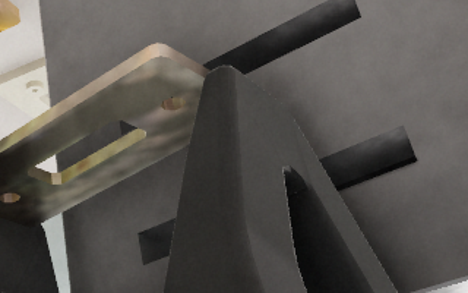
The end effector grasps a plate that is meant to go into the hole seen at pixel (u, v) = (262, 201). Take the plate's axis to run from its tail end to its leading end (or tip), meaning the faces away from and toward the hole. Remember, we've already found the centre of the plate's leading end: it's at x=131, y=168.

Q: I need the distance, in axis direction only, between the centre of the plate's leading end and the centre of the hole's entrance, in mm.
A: 21.4 mm
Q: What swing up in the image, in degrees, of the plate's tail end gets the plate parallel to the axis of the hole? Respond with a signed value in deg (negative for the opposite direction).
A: -1
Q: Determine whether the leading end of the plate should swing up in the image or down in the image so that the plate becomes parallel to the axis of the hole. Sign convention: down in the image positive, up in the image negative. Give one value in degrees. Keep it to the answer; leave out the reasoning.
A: -1
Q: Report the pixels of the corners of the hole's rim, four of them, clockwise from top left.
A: x=137, y=233, x=403, y=125, x=417, y=161, x=143, y=265
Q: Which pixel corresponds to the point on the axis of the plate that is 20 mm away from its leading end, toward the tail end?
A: x=35, y=126
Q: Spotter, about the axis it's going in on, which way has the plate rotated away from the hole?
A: Counterclockwise
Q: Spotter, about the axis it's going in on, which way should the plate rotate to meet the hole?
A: Clockwise
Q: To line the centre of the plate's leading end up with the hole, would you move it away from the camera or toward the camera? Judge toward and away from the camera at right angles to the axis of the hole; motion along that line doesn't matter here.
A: toward
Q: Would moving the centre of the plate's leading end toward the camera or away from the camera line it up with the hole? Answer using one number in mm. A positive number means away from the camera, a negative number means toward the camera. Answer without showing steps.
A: -9.1
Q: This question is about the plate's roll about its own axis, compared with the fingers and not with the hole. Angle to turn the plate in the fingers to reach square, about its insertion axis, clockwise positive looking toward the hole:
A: +2°
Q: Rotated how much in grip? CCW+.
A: +2°
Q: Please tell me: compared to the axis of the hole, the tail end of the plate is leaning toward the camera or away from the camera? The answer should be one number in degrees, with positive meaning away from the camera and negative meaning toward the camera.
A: 4
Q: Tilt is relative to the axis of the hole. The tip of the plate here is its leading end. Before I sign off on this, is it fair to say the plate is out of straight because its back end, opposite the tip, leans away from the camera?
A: Yes
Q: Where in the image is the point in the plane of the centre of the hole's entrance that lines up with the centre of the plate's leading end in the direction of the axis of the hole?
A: x=211, y=201
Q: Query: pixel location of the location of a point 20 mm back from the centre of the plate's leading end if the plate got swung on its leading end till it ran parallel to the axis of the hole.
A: x=41, y=131
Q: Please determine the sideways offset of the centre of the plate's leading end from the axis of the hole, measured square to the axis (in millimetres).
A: 9.6 mm
